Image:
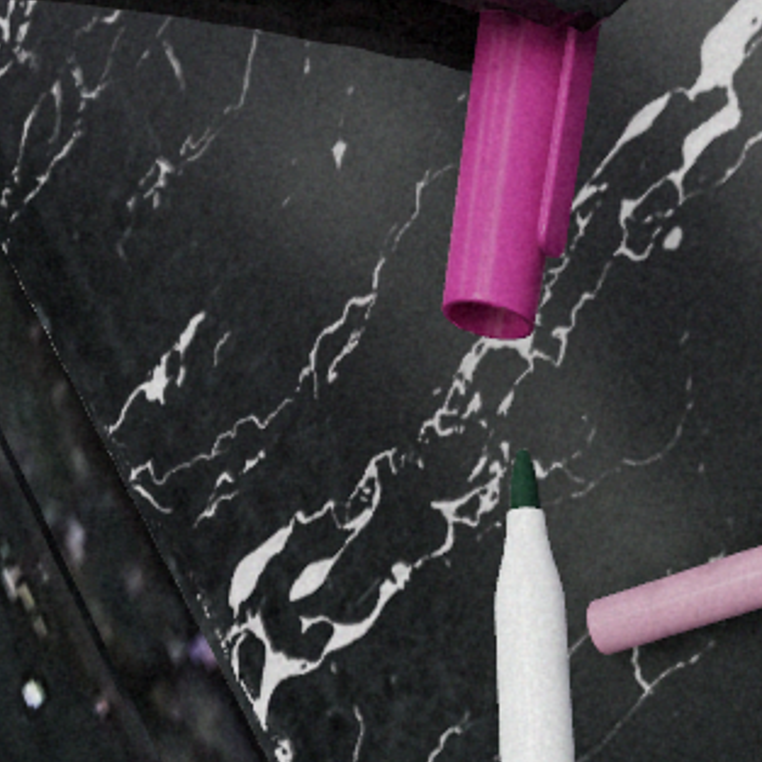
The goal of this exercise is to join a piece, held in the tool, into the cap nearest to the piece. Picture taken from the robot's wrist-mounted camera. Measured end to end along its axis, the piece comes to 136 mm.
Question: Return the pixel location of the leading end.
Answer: (522, 449)
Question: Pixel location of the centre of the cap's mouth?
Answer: (488, 320)
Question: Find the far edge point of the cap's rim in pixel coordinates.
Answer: (486, 335)
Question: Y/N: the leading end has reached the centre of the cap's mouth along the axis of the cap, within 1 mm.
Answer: no
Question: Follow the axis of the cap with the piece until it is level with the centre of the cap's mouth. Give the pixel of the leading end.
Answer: (543, 311)
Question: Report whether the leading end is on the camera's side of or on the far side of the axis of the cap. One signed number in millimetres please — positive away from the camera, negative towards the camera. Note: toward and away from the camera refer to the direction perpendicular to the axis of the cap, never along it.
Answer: -6.0
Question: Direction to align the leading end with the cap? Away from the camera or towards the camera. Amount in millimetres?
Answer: away, 6.0 mm
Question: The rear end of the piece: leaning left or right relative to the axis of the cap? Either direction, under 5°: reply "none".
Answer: right
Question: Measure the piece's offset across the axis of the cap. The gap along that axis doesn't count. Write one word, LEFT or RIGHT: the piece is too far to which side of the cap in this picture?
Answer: RIGHT
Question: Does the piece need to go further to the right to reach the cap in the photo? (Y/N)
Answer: N
